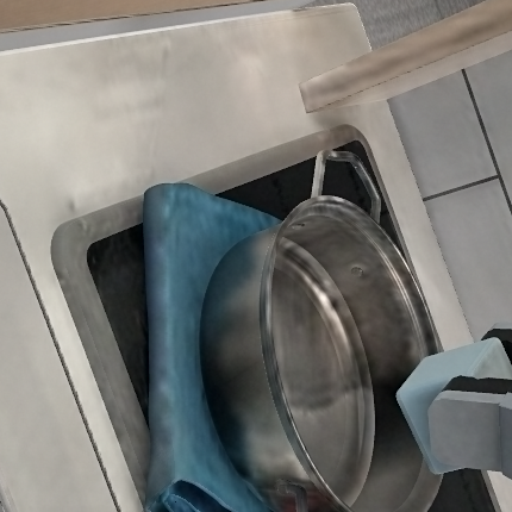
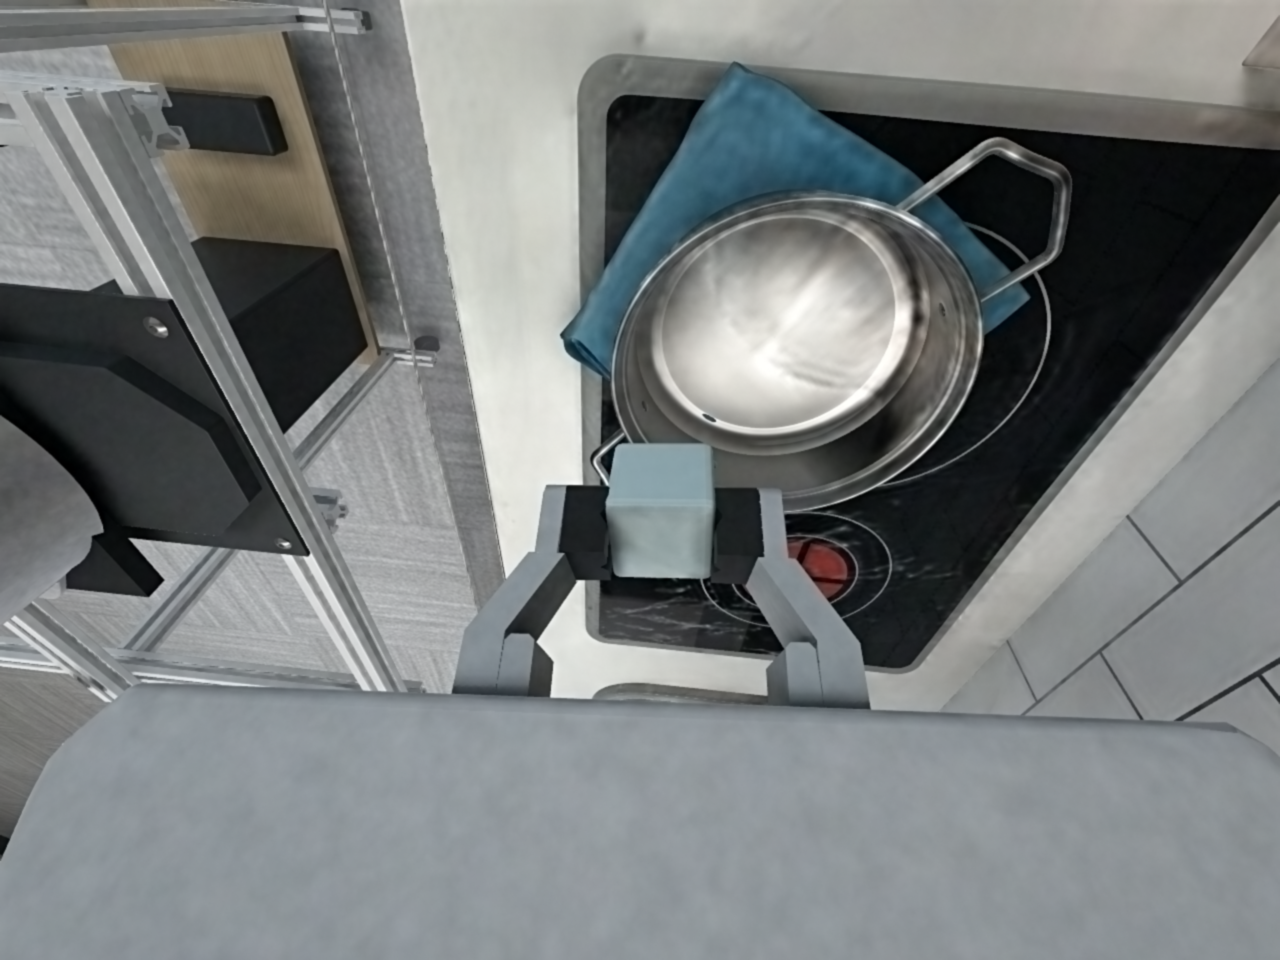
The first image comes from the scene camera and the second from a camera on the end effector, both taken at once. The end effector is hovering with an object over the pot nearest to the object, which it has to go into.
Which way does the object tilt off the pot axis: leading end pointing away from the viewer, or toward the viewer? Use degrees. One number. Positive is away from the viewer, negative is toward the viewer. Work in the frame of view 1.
0
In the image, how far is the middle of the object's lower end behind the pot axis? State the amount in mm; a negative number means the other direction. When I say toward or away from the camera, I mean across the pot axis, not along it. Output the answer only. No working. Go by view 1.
-28.3
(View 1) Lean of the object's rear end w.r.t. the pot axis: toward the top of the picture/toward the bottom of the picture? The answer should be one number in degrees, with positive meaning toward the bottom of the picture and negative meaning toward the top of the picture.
-2
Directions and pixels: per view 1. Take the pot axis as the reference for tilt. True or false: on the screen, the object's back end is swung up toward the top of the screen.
True
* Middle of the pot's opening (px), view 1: (365, 359)
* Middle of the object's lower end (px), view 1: (426, 415)
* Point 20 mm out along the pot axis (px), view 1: (424, 344)
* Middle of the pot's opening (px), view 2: (785, 389)
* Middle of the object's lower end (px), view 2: (664, 479)
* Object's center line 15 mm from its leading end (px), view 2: (662, 519)
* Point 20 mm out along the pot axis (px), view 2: (794, 431)
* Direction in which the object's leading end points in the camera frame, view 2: [0.07, -0.64, 0.77]
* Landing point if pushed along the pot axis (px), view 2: (669, 413)
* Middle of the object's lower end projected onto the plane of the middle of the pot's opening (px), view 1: (333, 436)
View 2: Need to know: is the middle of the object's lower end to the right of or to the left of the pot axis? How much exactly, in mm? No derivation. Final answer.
33.7 mm left
